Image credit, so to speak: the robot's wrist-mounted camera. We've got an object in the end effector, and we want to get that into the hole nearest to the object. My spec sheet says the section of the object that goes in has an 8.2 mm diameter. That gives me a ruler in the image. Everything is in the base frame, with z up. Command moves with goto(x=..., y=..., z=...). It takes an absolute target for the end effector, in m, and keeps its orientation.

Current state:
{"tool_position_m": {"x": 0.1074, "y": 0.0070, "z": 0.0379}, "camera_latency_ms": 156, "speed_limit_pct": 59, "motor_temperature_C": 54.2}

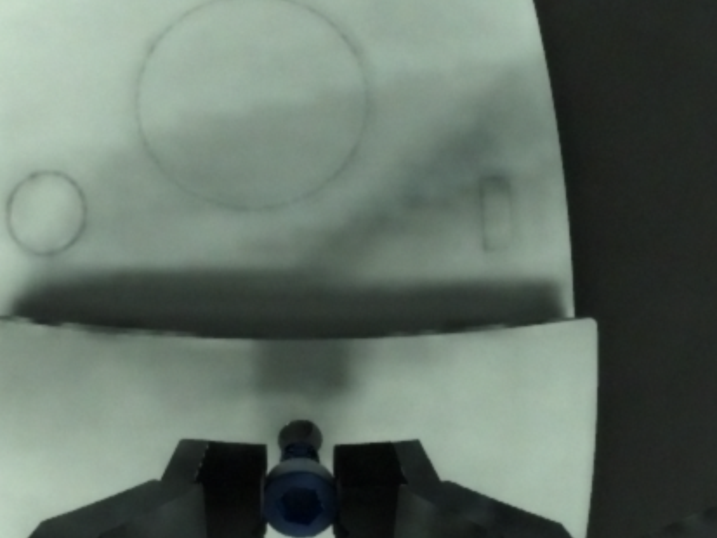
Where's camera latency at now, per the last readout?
156 ms
